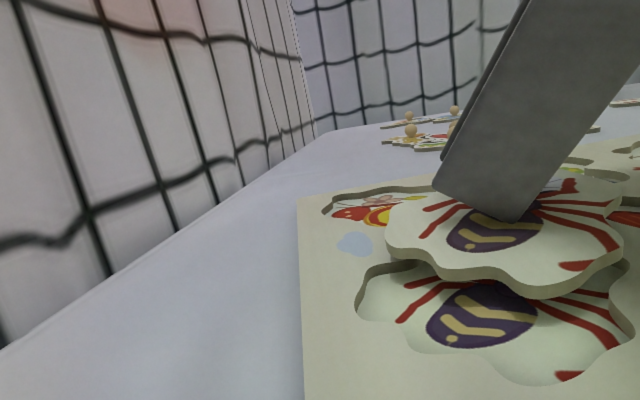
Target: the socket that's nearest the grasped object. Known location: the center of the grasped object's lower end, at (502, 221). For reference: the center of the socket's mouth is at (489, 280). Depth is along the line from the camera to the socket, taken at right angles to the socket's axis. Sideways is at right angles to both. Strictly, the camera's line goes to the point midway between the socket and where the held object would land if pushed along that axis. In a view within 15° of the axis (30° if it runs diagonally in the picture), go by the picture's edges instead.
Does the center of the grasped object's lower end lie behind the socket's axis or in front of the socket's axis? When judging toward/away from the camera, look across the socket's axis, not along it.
Behind
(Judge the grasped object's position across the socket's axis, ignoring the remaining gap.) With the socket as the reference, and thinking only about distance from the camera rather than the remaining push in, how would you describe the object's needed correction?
Closer to the camera
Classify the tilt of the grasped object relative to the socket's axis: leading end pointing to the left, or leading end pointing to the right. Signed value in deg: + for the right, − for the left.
0
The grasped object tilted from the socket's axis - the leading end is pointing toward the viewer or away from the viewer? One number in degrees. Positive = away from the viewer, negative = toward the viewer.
8
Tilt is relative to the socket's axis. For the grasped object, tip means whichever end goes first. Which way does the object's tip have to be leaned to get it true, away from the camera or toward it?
Toward
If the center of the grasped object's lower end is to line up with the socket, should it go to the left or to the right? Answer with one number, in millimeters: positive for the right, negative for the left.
-3.8
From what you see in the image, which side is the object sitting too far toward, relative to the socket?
The right
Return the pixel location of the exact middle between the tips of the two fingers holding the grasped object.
(474, 185)
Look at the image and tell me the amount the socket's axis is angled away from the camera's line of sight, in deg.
61°
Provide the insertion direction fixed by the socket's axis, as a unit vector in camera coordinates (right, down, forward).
[0.17, 0.95, 0.26]
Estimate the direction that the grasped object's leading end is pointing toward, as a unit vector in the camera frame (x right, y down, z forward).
[0.21, 0.90, 0.38]
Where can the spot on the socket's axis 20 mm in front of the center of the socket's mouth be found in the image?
(485, 201)
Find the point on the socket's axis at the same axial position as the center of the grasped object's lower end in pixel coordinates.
(487, 251)
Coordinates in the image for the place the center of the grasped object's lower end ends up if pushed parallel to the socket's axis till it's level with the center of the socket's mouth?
(503, 246)
